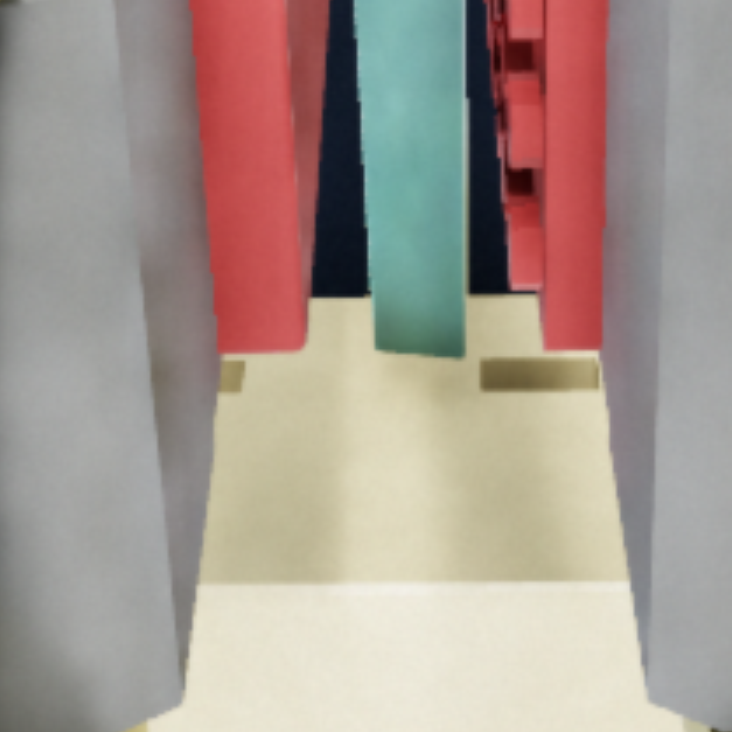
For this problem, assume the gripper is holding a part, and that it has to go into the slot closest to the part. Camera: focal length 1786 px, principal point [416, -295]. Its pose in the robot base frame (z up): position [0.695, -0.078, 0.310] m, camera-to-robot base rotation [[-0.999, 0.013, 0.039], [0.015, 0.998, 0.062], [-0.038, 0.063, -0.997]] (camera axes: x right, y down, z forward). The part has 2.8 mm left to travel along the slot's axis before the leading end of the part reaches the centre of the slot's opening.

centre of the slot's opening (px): [539, 374]
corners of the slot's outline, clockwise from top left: [479, 358], [597, 357], [600, 390], [480, 391]
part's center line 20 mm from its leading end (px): [416, 202]
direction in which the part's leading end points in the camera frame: [0.02, 0.80, 0.60]
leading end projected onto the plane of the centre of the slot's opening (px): [421, 373]
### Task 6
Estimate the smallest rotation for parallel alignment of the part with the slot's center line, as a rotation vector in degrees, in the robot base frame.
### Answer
[15, 0, 1]
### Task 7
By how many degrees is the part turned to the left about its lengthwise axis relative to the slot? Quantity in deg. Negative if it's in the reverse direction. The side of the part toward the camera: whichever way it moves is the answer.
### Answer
6
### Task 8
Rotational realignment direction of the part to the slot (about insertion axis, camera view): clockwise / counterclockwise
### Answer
counterclockwise
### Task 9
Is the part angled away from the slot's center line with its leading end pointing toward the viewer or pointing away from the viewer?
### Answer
away
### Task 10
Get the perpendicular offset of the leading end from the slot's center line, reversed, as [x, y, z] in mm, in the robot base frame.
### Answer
[-10.3, 0.0, 0.1]
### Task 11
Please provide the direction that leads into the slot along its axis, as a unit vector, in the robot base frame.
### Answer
[0.00, 0.95, -0.31]
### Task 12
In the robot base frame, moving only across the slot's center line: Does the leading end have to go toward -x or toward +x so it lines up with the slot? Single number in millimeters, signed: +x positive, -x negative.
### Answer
-10.3
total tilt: 15 degrees
